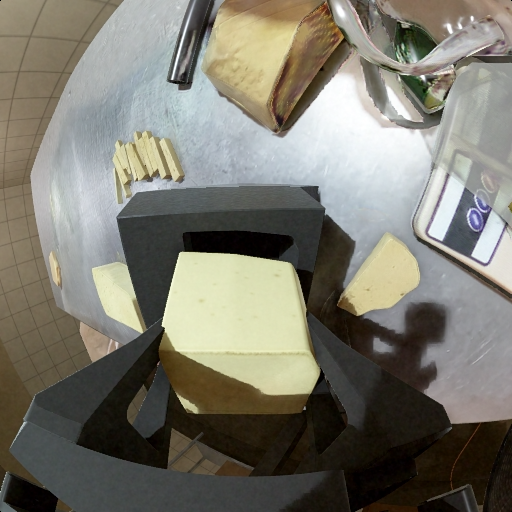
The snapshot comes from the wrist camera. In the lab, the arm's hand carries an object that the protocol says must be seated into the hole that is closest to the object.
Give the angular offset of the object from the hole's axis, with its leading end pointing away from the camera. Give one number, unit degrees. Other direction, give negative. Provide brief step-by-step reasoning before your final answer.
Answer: Leading end at (240, 291)
50 mm back along its center line: (237, 368)
If it were straight, that would be at (257, 368)
The difference has a component of 3.0 px toward the camera
At about 1.32 px/mm, that's 3.0 / 1.32 = 2.3 mm
Its rear end leans asin(2.3 / 50) = 3° that way, so its leading end points away from the camera
Answer: 3

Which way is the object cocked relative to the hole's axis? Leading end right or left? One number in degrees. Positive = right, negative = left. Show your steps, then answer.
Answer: Leading end at (240, 291)
50 mm back along its center line: (237, 368)
If it were straight, that would be at (257, 368)
The difference has a component of 19.2 px left
At about 2.5 px/mm, that's 19.2 / 2.5 = 7.7 mm
Its rear end leans asin(7.7 / 50) = 9° that way, so its leading end points right
Answer: 9

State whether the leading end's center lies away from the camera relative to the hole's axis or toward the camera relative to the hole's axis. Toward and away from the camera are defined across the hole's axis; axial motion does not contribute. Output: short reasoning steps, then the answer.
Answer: Leading end at (240, 291), hole at (243, 270)
Gap along the axis ≈ 9.5 mm
Pushed straight in, it lands at (238, 281)
Its miss has a component of 9.8 px away from the camera
Scale that way ≈ 1.42 px/mm
Offset = 9.8 / 1.42 = 6.9 mm
Answer: Away
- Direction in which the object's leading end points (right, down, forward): [-0.02, -0.50, 0.87]
